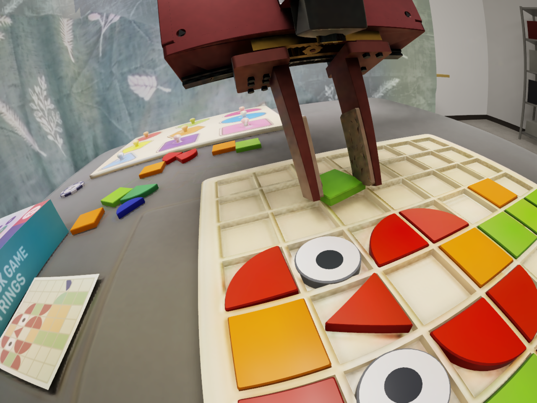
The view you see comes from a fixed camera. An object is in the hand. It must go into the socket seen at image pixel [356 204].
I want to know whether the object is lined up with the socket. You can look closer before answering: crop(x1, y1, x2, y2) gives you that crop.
crop(270, 110, 430, 270)
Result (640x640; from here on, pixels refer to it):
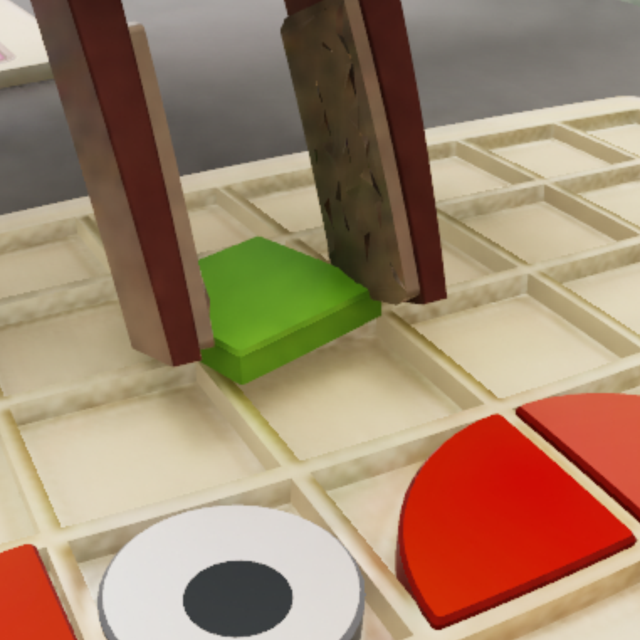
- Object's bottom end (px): [252, 316]
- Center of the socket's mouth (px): [343, 378]
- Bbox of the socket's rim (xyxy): [210, 311, 486, 462]
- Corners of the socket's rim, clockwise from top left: [210, 354], [377, 311], [486, 404], [299, 462]
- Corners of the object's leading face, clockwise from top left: [124, 318], [260, 261], [383, 314], [241, 385]
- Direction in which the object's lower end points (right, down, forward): [0.18, 0.86, 0.48]
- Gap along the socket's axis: 2 mm
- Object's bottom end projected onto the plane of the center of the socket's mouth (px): [253, 327]

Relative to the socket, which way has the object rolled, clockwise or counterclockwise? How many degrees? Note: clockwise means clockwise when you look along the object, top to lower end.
Counterclockwise, 16.1°

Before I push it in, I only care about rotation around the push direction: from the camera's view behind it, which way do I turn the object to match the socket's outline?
Clockwise

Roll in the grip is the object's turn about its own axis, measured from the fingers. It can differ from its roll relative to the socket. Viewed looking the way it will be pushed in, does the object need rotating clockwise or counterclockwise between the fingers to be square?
clockwise

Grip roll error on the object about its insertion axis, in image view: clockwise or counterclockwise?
counterclockwise

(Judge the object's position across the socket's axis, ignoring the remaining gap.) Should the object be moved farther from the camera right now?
No

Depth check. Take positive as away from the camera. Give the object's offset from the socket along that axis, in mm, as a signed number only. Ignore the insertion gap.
+14
